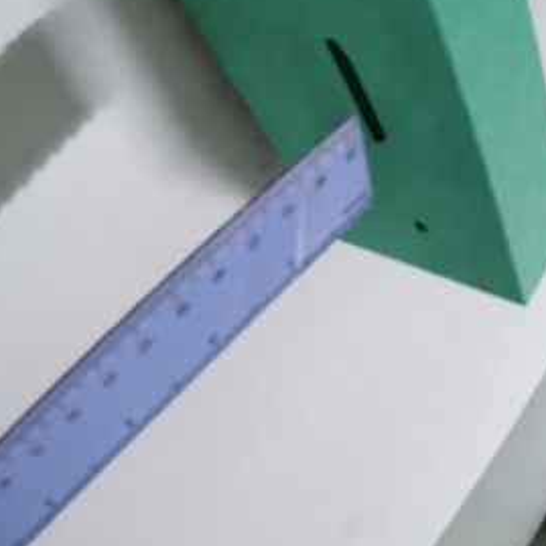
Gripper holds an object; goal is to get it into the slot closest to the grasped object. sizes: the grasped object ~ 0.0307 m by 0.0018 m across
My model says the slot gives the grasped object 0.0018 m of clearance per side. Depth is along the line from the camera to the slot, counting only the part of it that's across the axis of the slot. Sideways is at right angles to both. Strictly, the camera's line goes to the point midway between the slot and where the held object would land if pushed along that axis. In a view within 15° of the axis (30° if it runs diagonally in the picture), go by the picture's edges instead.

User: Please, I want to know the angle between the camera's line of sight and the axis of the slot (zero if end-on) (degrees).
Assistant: 58
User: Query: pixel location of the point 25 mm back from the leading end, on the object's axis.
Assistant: (293, 226)
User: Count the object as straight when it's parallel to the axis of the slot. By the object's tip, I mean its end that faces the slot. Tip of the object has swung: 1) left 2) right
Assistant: 2
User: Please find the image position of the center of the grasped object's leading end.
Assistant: (366, 159)
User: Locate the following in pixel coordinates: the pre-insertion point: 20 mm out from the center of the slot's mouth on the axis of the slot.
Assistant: (311, 150)
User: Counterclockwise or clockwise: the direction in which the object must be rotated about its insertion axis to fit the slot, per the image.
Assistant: counterclockwise
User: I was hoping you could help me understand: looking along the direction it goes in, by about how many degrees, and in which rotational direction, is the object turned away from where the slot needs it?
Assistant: 11° clockwise
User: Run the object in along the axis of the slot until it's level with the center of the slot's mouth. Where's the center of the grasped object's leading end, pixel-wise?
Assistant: (393, 124)
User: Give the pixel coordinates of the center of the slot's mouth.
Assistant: (358, 94)
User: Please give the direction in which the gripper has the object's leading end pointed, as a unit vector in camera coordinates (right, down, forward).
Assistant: [0.66, -0.66, 0.36]
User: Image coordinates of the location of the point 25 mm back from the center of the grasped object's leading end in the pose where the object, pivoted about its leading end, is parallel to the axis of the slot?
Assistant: (305, 238)
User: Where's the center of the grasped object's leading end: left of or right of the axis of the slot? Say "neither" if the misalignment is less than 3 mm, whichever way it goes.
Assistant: Right
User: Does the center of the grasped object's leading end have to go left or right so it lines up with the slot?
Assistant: Left
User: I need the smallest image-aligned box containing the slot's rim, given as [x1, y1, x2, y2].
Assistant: [325, 38, 385, 142]
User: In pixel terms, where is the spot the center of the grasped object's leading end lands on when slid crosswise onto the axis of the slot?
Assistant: (330, 128)
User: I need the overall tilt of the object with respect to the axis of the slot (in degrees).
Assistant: 9
